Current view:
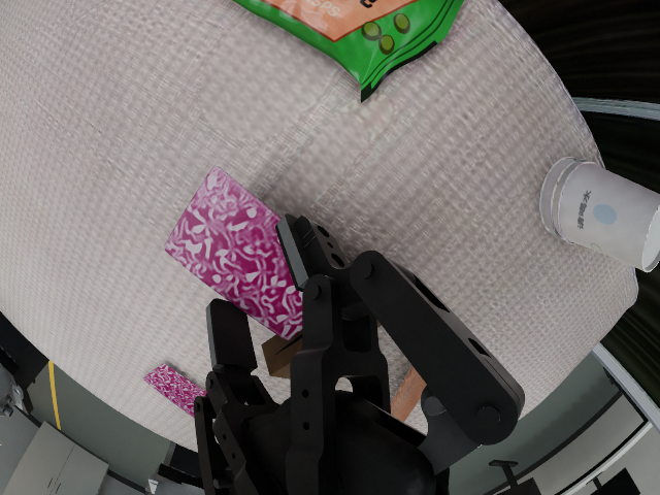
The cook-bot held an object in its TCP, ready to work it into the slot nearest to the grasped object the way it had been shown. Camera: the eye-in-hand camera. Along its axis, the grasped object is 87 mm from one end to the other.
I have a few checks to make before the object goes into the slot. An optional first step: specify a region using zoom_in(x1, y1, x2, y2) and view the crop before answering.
zoom_in(120, 170, 410, 460)
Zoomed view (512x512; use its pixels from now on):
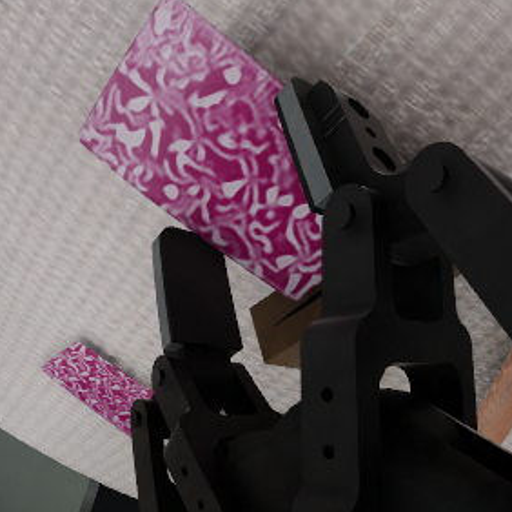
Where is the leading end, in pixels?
x=354, y=253
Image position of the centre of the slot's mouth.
x=350, y=273
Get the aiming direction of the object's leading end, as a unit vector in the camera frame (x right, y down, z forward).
[0.73, 0.61, 0.30]
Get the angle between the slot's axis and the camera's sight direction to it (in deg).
37
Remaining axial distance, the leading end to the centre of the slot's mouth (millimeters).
10.0 mm
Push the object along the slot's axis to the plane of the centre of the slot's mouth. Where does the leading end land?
x=371, y=261
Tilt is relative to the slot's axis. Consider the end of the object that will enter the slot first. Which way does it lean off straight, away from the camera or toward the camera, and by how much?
Toward the camera, 27°
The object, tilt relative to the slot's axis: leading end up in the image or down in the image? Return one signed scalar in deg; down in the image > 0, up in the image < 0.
10
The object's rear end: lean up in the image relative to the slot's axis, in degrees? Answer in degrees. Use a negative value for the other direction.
10
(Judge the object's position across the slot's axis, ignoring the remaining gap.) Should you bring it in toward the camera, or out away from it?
Out away from it
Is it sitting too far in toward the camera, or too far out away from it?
Too far in toward the camera
